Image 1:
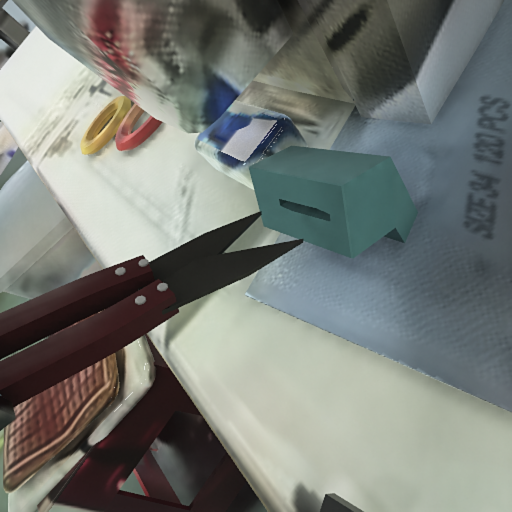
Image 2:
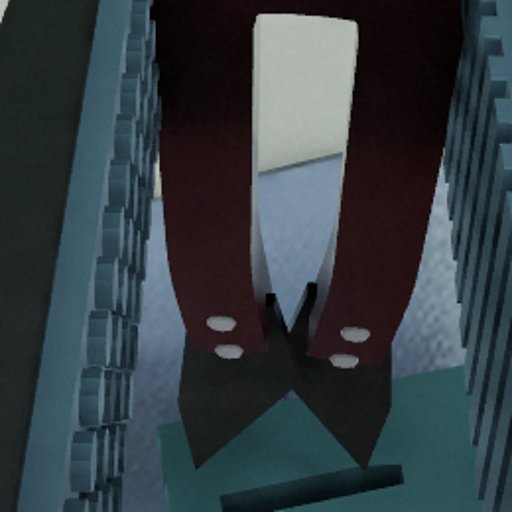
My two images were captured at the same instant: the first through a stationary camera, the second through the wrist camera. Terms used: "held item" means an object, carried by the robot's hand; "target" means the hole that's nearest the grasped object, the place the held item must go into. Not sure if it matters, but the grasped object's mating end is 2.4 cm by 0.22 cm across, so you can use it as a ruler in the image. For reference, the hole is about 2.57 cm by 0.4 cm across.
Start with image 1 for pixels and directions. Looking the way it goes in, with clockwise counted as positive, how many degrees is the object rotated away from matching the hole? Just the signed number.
+10
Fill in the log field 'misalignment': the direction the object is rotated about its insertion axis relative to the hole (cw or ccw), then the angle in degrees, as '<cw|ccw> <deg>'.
cw 10
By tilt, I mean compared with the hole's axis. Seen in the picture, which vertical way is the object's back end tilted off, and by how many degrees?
Up, 5°
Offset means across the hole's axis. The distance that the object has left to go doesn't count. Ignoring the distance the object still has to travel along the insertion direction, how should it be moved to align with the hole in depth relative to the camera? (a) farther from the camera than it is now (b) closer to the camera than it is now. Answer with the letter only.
a
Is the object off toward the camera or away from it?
toward
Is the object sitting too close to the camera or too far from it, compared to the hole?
Too close
